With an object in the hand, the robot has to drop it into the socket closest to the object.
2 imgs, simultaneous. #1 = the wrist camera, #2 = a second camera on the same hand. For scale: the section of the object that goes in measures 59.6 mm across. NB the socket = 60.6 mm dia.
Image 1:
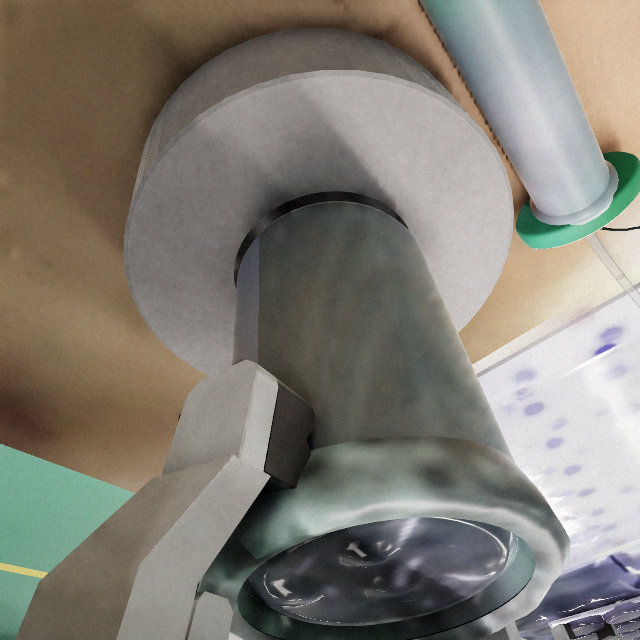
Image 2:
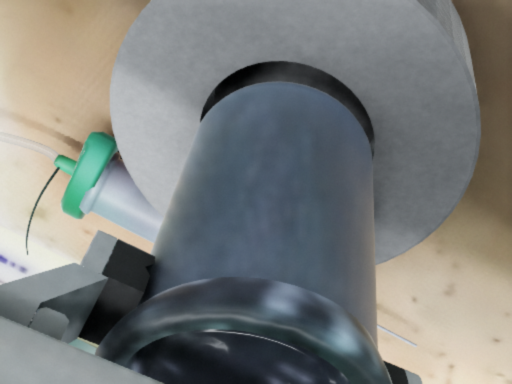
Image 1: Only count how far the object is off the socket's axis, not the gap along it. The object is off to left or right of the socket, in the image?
Right

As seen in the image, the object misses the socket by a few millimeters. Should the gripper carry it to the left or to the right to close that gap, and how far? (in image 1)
To the left, 0.9 mm

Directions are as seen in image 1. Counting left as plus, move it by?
0.9 mm

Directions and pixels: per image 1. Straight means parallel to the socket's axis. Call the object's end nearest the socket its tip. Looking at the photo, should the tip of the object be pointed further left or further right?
It should be pointed further left.

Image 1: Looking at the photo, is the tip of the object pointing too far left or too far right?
It's pointing too far right.

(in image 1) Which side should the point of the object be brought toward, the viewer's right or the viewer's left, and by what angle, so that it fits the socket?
The viewer's left, 3°

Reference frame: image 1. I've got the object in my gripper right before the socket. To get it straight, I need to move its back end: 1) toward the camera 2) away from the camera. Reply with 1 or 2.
2

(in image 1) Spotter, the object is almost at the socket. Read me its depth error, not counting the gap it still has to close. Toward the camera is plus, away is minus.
+1.3 mm
